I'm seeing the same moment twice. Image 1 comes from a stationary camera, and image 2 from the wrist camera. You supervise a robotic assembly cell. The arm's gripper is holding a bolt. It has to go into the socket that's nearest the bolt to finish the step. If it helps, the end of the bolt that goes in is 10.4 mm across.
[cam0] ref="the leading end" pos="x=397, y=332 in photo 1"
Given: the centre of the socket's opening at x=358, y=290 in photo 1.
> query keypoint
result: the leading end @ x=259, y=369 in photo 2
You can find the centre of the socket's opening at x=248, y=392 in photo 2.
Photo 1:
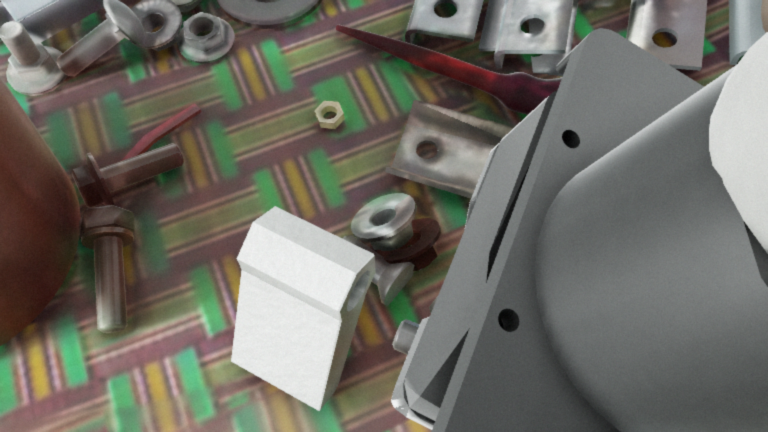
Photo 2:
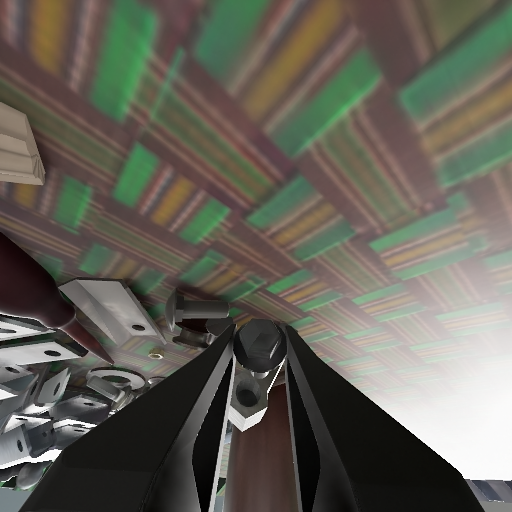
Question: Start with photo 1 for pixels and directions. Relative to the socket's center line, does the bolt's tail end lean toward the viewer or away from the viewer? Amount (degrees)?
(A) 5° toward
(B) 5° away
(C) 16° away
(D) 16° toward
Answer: B

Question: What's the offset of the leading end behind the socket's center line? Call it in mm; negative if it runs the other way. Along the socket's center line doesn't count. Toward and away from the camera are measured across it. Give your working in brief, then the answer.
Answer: Photo 1: leading end at x=397, y=332, socket at x=358, y=290
Photo 2: leading end at x=259, y=369, socket at x=248, y=392
Let g be the gap along the axis, d the offset away from photo 1's camera, and s the offset downward in photo 1
s ≈ 6.2 mm
In photo 1 it looks 16.9 mm out along the axis: 0.97 g + 0.24 d = 16.9
In photo 2 it looks 11.5 mm out along the axis: 0.26 g + 0.85 d + 0.47 s = 11.5
Solving: g = 16.1 mm, d = 5.2 mm
So: 5.2
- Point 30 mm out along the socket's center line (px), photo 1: x=443, y=333
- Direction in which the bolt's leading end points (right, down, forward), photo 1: [-0.92, -0.36, 0.16]
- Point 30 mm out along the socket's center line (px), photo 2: x=253, y=373
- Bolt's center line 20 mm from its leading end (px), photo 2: x=260, y=351
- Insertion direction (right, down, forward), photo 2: [-0.10, 0.72, 0.69]
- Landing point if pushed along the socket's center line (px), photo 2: x=256, y=379
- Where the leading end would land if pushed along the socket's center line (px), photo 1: x=353, y=310

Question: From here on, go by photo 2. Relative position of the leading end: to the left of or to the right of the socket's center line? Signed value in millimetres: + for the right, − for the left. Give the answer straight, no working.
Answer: 2.6

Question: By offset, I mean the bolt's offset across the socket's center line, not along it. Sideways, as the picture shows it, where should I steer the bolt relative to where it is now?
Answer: Further left
